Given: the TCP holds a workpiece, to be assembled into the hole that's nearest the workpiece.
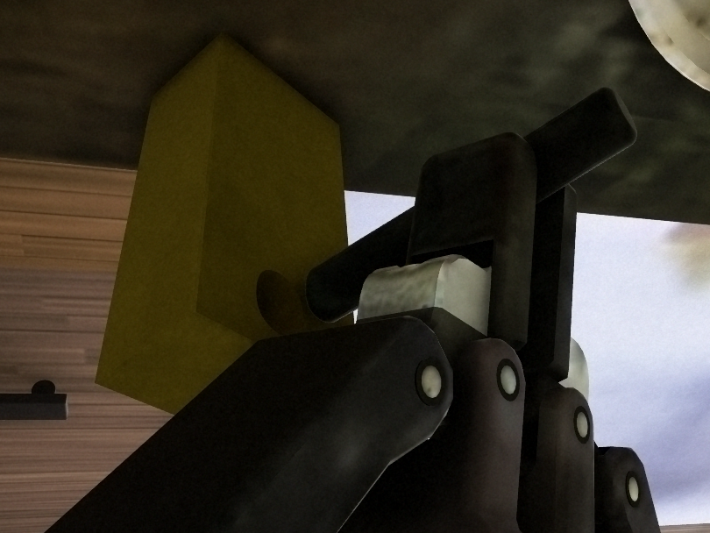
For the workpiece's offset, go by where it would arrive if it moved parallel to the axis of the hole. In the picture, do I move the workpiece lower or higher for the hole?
Move it higher in the picture.

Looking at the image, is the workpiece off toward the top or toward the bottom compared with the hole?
It's off toward the bottom of the image.

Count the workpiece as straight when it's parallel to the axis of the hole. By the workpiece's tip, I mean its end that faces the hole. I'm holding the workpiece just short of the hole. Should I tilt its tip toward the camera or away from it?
Toward the camera.

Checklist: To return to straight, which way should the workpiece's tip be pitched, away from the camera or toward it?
The tip should be pitched 2° toward the camera.

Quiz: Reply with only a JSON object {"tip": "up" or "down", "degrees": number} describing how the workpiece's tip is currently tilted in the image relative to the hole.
{"tip": "up", "degrees": 2}

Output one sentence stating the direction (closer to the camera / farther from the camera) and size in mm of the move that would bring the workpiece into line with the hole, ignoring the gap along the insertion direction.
Move it 6.5 mm closer to the camera.
